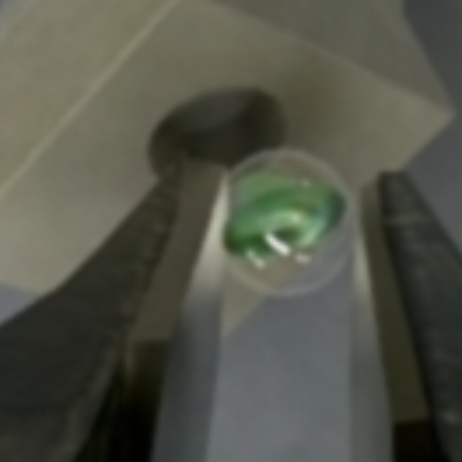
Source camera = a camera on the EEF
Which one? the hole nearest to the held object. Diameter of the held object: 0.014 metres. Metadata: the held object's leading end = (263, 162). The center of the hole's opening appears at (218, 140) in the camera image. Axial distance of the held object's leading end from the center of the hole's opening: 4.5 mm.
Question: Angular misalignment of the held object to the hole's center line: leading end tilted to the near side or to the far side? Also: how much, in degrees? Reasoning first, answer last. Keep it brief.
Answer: If it were straight, the held object would be seen about 51° from end-on
It's seen about 60° from end-on
Its tail end leans 60 - 51 = 9° to the far side, so its leading end points to the near side
So: 9° to the near side
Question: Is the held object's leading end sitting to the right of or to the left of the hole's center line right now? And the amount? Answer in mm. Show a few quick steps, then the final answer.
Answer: Leading end at (263, 162), hole at (218, 140)
Gap along the axis ≈ 4.5 mm
Pushed straight in, it lands at (249, 130)
Its miss has a component of 32.8 px right
Scale that way ≈ 9.89 px/mm
Offset = 32.8 / 9.89 = 3.3 mm
So: 3.3 mm right
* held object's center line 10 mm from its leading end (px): (292, 249)
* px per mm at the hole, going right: 9.9
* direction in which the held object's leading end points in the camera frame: [-0.28, -0.77, 0.58]
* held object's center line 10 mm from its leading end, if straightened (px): (294, 238)
